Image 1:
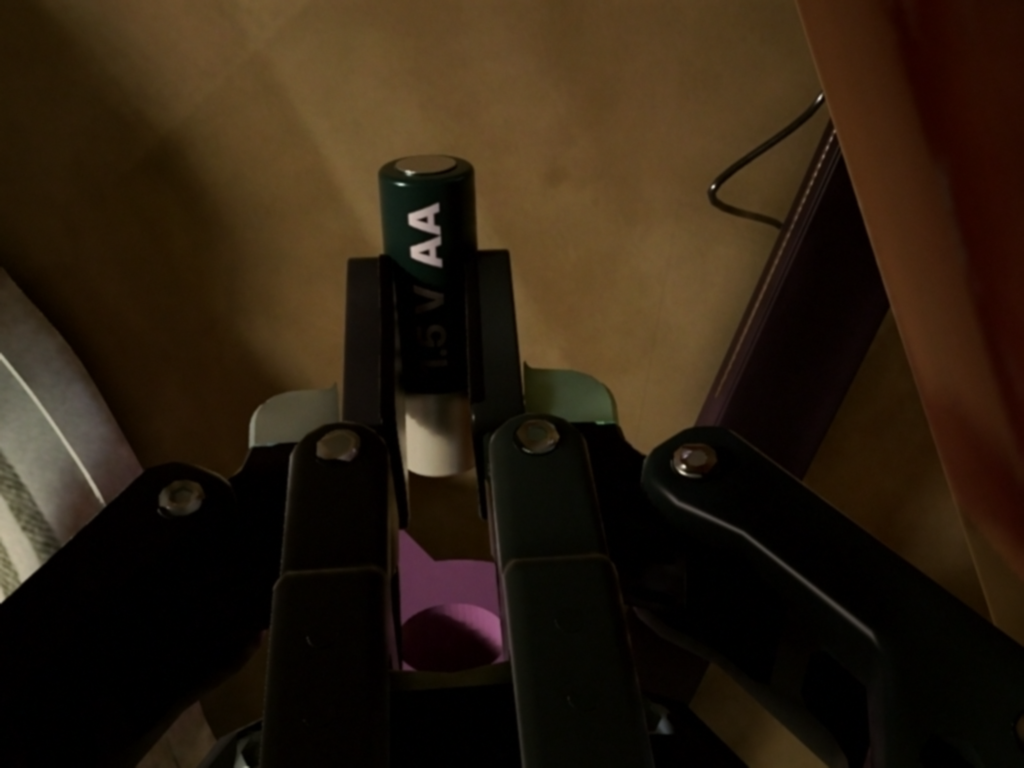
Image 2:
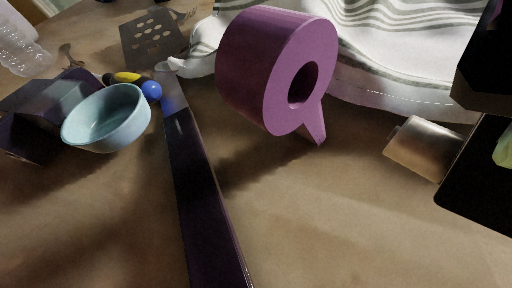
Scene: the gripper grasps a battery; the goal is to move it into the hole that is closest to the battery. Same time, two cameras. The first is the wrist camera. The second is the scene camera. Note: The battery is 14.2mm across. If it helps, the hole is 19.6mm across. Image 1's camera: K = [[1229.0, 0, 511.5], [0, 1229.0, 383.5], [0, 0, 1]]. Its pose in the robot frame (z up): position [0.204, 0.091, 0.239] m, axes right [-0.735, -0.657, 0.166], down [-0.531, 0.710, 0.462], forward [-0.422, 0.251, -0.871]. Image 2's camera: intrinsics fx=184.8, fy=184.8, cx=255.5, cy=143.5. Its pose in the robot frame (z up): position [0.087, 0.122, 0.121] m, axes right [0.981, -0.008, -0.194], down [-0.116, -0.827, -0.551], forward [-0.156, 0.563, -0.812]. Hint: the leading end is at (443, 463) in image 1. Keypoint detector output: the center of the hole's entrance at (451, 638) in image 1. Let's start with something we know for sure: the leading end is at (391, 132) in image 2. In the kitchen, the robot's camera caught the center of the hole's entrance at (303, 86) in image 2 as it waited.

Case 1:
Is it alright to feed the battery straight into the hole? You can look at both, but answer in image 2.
Yes. It's lined up and straight, so slide it straight in.
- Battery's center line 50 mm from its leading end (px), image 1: (425, 166)
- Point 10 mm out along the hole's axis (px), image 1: (448, 593)
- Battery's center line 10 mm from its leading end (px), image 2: (427, 149)
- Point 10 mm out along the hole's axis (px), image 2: (324, 96)
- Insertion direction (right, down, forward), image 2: [-0.68, -0.52, 0.52]
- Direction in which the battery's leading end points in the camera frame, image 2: [-0.68, -0.54, 0.50]
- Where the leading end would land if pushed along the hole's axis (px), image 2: (302, 91)
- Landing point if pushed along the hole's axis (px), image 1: (452, 630)
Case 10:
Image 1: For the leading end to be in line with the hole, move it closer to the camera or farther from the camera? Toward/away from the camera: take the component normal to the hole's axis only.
Closer
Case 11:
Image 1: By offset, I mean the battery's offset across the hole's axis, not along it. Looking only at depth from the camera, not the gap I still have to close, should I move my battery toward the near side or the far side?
Toward the near side.
